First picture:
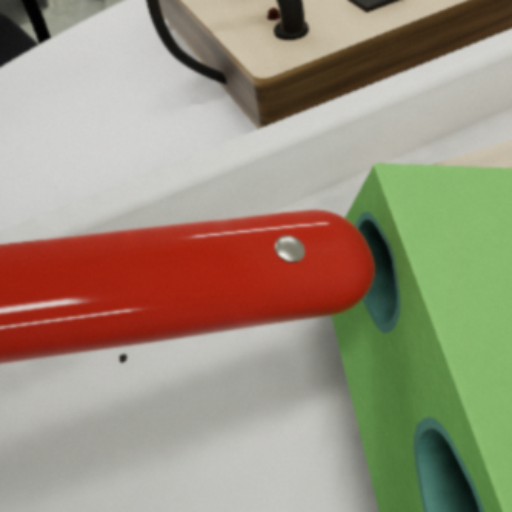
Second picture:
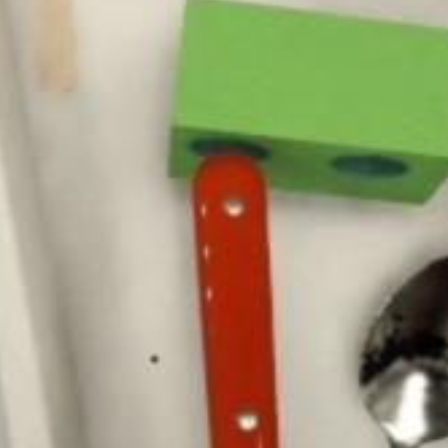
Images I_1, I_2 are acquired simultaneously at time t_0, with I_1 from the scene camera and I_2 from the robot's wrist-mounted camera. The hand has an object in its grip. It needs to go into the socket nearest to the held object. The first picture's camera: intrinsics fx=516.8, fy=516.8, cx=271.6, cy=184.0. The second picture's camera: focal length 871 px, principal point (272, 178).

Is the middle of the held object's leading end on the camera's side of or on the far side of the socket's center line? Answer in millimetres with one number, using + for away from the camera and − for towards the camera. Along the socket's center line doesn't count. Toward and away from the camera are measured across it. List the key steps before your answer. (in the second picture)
The second picture: leading end at (226, 152), socket at (229, 150)
The first picture: leading end at (367, 254), socket at (374, 269)
Let g be the gap along the axis, d the offset away from the second picture's camera, and s the offset to the right in the second picture
s ≈ -0.7 mm
In the second picture it looks 0.7 mm out along the axis: 0.91 g + 0.41 d = 0.7
In the first picture it looks -2.7 mm across the axis (down is positive): 0.55 d + 0.84 s = -2.7
Solving: g = 2.5 mm, d = -3.8 mm
So: -3.8
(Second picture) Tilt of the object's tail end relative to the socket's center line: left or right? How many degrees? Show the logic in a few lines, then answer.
Leading end at (226, 152)
50 mm back along its center line: (238, 347)
If it were straight, that would be at (208, 348)
The difference has a component of 29.6 px right
At about 4.3 px/mm, that's 29.6 / 4.3 = 6.9 mm
Its tail end leans asin(6.9 / 50) = 8° that way, so its leading end points left
So: 8° right
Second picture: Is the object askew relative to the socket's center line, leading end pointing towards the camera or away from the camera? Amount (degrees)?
1° away
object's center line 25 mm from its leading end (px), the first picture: (231, 271)
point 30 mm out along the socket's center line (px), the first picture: (209, 273)
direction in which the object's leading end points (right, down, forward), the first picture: [0.93, -0.06, 0.37]
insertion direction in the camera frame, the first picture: [0.96, 0.02, 0.27]
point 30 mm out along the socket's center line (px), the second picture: (219, 260)
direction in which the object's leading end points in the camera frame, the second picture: [-0.07, -0.92, 0.39]
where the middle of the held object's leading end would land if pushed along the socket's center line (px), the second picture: (227, 144)
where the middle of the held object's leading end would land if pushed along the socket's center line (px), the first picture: (380, 254)
